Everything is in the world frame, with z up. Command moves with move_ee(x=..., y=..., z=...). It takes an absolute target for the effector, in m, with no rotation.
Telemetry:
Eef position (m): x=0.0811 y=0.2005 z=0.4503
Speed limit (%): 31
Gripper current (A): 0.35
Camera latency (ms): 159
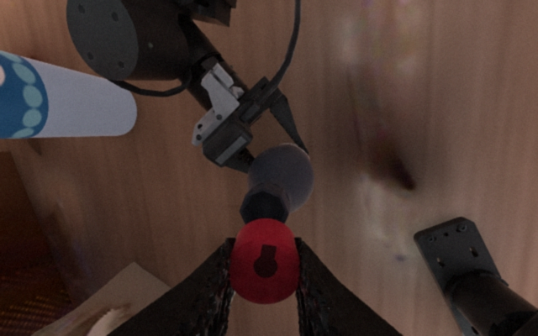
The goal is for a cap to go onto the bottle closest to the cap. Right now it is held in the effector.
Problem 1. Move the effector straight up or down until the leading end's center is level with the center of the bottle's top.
move_ee(x=0.0811, y=0.2005, z=0.4457)
